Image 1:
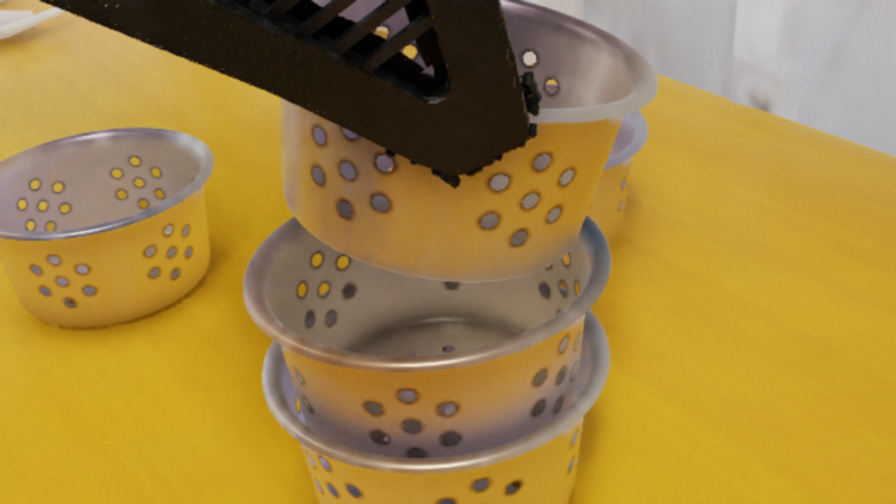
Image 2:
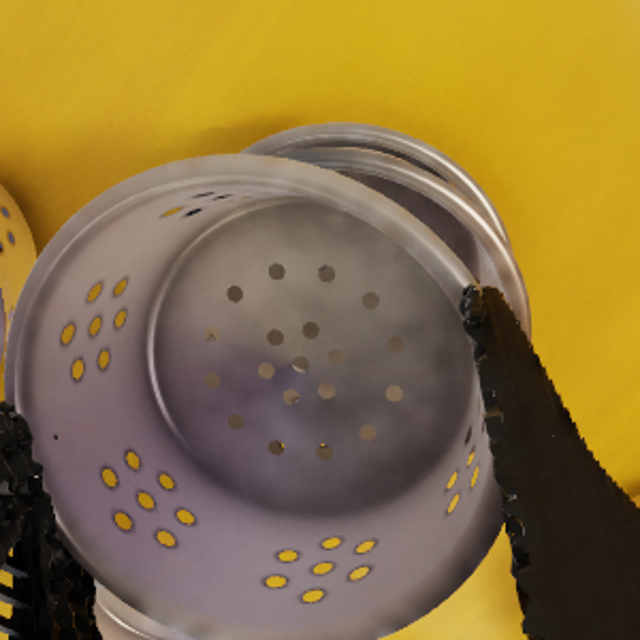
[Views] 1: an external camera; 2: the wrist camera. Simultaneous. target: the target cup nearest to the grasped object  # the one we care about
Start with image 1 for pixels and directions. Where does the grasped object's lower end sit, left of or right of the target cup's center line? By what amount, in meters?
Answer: 0.0020 m right
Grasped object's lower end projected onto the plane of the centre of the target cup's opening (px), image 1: (434, 246)
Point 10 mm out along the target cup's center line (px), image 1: (421, 212)
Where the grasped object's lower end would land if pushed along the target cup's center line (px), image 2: (308, 341)
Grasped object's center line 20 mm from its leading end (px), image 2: (270, 397)
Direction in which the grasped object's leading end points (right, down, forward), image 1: [-0.16, 0.86, 0.47]
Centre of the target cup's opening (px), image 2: (330, 345)
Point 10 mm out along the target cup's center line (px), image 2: (323, 370)
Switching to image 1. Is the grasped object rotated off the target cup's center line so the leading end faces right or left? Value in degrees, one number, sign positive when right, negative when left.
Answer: -13.3
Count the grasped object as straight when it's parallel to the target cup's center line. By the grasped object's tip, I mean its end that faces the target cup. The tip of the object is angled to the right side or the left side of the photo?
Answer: It is angled to the left side.
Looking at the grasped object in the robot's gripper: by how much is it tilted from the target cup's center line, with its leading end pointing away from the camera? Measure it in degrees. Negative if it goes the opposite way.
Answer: -0.7
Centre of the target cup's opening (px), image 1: (424, 256)
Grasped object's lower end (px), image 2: (301, 363)
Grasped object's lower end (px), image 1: (430, 209)
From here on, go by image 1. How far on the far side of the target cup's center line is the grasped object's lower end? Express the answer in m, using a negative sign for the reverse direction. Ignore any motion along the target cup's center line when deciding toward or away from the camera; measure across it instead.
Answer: 0.0036
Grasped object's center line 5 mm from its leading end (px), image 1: (434, 187)
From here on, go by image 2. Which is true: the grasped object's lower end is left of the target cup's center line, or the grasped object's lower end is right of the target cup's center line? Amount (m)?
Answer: 0.0041 m left
